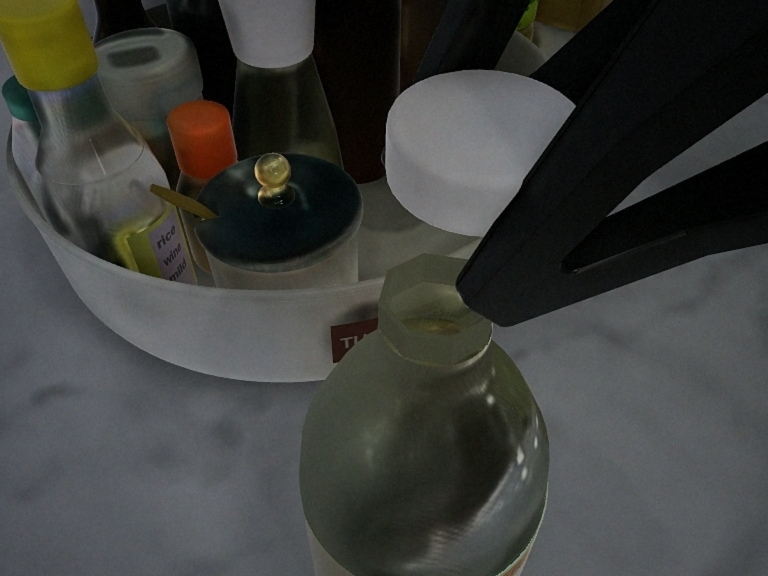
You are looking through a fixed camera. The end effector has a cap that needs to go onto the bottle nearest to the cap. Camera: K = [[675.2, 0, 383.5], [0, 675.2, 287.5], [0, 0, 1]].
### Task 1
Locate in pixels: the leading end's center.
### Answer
(479, 177)
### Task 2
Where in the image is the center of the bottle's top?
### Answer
(437, 295)
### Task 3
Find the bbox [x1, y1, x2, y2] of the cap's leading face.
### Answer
[385, 123, 573, 241]
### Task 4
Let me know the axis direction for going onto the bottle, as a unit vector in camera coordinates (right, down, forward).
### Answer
[0.00, 0.67, 0.74]
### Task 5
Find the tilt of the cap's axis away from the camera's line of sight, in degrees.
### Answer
52 deg
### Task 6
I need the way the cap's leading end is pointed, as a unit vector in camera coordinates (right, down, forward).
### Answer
[-0.01, 0.67, 0.74]
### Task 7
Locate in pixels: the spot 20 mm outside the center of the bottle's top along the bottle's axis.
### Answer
(443, 226)
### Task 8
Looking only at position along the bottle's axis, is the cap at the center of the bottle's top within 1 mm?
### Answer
No
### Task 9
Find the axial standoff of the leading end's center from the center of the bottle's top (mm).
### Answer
37.2 mm
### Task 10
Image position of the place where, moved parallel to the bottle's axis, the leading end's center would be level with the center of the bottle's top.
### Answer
(460, 319)
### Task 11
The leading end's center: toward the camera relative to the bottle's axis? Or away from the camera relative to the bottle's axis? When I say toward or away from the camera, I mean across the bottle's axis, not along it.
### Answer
Toward
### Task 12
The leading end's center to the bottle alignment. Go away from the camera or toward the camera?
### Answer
Away
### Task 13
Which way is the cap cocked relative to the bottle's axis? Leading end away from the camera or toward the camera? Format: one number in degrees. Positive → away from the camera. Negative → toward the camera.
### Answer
0
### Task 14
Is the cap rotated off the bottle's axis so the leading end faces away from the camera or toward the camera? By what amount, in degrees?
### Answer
0 deg
